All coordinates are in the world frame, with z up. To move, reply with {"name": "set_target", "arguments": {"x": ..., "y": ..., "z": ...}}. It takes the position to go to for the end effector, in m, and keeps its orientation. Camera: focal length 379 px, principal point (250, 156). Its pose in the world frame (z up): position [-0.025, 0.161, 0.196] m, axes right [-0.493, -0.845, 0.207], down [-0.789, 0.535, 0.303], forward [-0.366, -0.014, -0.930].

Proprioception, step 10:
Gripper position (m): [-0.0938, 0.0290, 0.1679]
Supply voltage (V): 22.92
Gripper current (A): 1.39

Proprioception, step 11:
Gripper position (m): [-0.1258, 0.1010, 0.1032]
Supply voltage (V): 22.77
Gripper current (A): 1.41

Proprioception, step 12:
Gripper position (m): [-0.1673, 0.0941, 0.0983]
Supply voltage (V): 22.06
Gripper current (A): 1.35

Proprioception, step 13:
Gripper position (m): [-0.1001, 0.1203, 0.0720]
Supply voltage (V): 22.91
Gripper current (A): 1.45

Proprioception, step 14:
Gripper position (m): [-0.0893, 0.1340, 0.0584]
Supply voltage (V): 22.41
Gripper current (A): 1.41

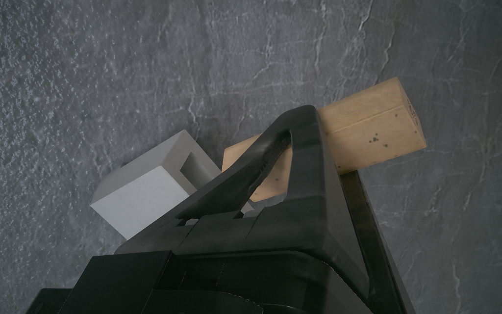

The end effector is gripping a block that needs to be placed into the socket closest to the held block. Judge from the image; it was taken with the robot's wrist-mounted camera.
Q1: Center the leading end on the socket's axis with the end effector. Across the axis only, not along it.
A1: {"name": "set_target", "arguments": {"x": -0.0835, "y": 0.1343, "z": 0.0578}}
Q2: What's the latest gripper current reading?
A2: 1.41 A
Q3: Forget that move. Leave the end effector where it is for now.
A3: {"name": "set_target", "arguments": {"x": -0.0893, "y": 0.1340, "z": 0.0584}}
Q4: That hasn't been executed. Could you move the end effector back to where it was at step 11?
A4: {"name": "set_target", "arguments": {"x": -0.1258, "y": 0.1010, "z": 0.1032}}
